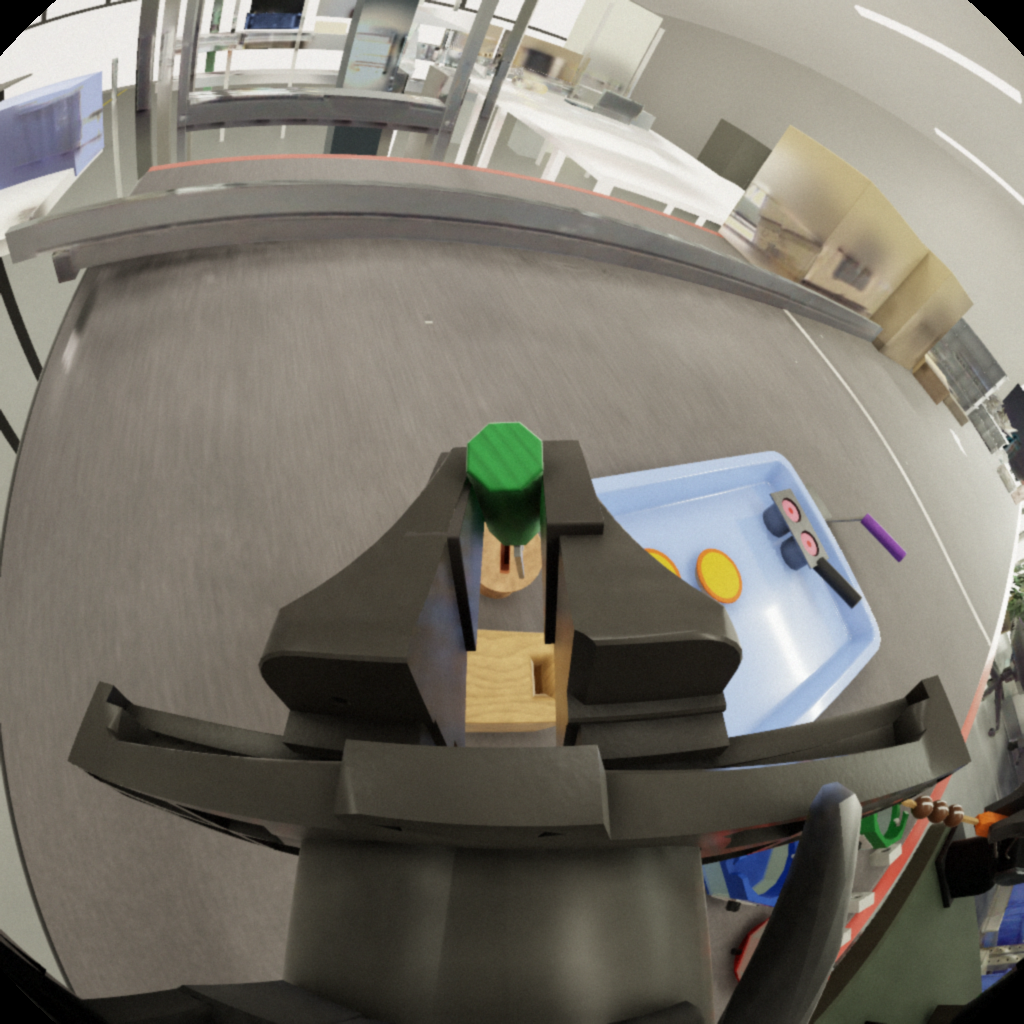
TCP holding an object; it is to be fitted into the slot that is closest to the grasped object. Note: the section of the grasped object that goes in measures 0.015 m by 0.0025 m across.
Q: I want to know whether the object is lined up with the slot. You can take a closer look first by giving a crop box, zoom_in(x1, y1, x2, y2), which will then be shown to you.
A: zoom_in(460, 510, 570, 620)
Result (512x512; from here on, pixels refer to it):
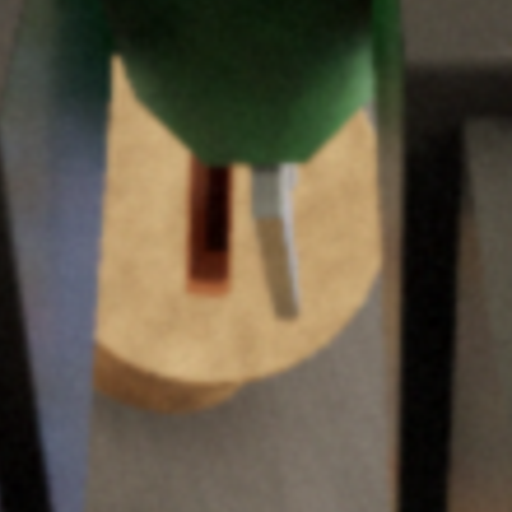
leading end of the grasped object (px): (286, 244)
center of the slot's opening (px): (210, 207)
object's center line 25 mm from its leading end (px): (277, 193)
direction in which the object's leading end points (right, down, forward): [0.05, 0.28, 0.96]
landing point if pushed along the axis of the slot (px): (288, 222)

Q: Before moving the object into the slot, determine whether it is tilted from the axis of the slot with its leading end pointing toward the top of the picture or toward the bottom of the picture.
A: down

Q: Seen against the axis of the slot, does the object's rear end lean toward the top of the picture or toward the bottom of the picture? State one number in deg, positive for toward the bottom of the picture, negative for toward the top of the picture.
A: -15

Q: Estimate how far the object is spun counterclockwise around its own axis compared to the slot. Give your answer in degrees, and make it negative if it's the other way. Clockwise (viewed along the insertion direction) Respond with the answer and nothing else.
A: 3

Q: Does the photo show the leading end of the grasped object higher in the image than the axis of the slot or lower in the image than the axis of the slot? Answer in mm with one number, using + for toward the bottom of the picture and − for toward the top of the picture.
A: 1.7

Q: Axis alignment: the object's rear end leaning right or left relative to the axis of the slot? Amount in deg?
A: 1 degree left
